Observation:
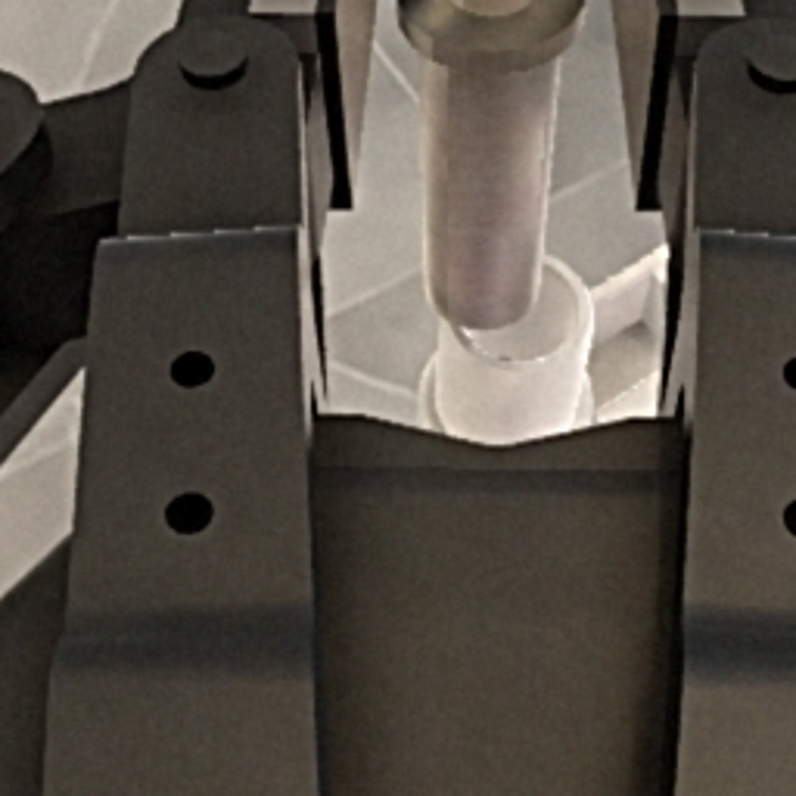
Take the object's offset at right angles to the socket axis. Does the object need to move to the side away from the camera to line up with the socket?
Yes
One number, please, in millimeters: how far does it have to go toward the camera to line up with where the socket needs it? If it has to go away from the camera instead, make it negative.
-0.7 mm
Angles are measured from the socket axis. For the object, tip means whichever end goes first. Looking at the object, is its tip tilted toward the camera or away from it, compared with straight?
toward
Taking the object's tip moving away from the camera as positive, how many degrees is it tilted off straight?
-4°
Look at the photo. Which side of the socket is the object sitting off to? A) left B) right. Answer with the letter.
A
